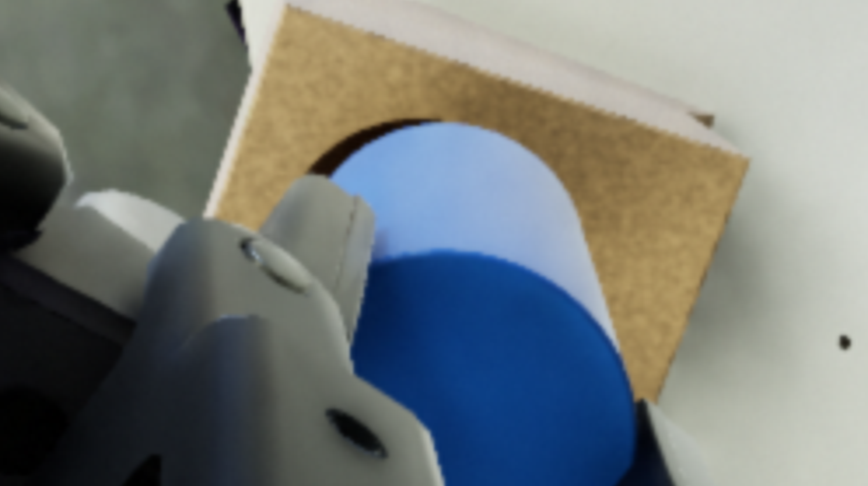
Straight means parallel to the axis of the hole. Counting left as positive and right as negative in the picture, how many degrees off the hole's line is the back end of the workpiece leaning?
5°
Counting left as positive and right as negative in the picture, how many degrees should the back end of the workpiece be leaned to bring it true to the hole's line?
-5°
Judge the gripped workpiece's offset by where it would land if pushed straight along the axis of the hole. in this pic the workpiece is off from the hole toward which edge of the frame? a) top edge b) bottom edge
a
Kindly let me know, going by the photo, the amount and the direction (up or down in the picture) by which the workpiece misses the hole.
Up, 3 mm
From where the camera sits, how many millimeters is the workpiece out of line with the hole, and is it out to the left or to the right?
2 mm, to the right
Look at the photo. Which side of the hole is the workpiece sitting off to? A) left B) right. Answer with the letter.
B
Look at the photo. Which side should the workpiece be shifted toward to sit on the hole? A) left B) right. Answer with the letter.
A
